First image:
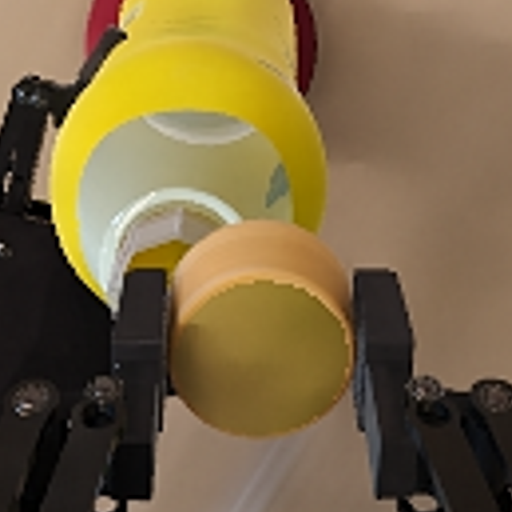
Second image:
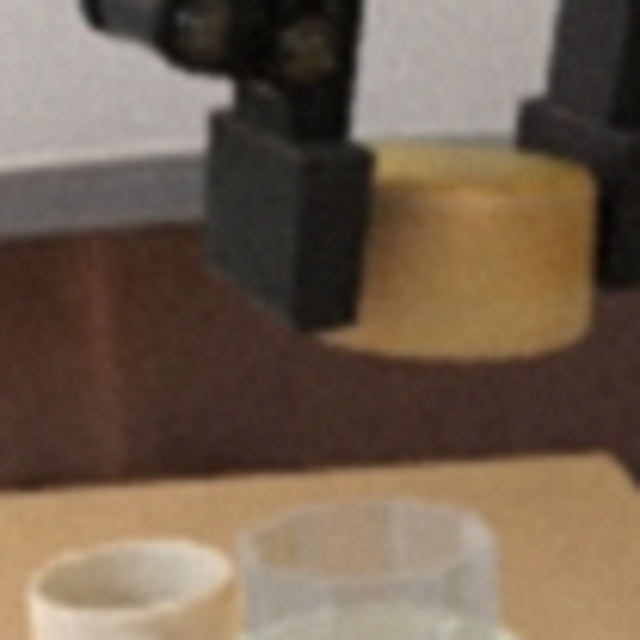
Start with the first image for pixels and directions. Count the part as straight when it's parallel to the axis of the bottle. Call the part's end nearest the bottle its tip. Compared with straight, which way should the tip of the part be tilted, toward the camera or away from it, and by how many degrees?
Away from the camera, 7°
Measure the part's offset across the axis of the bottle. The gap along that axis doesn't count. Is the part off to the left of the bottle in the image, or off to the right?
It's off to the right.
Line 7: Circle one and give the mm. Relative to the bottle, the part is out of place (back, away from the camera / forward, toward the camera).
Forward, toward the camera, 9 mm
